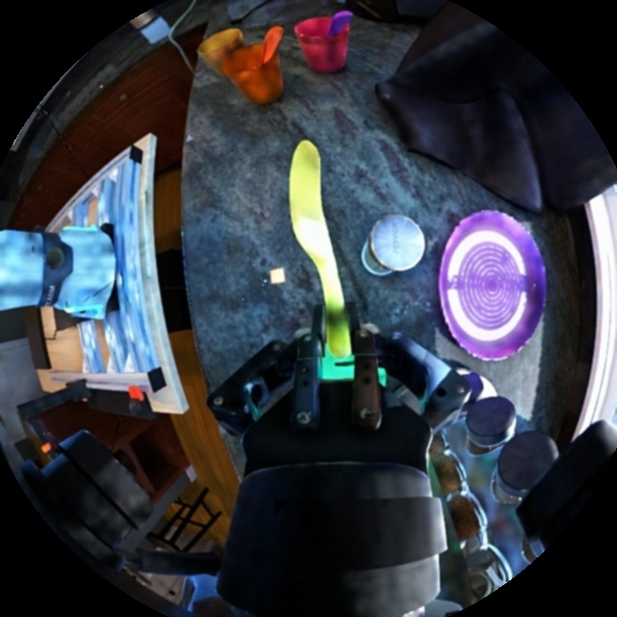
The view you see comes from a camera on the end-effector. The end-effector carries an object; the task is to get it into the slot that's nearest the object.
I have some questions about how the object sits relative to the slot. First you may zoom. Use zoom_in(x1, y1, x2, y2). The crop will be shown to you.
zoom_in(280, 260, 420, 400)
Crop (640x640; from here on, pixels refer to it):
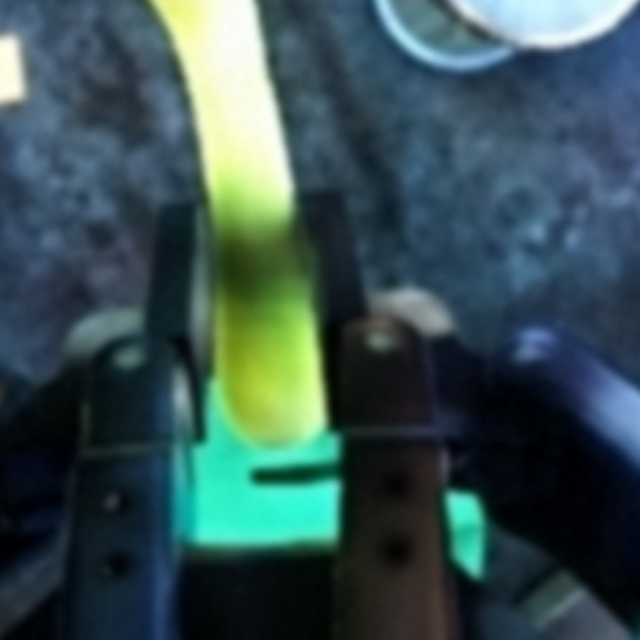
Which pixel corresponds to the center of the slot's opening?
(304, 474)
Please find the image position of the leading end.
(283, 443)
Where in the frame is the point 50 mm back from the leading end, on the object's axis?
(247, 246)
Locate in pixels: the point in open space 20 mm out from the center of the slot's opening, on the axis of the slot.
(297, 408)
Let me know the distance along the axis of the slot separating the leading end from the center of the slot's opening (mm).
13.8 mm
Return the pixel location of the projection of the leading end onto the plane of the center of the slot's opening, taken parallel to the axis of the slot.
(289, 488)
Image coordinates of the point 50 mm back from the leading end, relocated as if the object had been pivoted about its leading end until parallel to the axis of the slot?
(259, 242)
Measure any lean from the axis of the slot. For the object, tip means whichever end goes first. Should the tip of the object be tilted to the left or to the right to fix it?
The tip should be tilted to the left.
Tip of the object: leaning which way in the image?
Right
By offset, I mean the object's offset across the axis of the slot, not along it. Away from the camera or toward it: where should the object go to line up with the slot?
Away from it
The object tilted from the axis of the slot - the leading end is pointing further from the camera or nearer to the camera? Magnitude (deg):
further, 0.9°
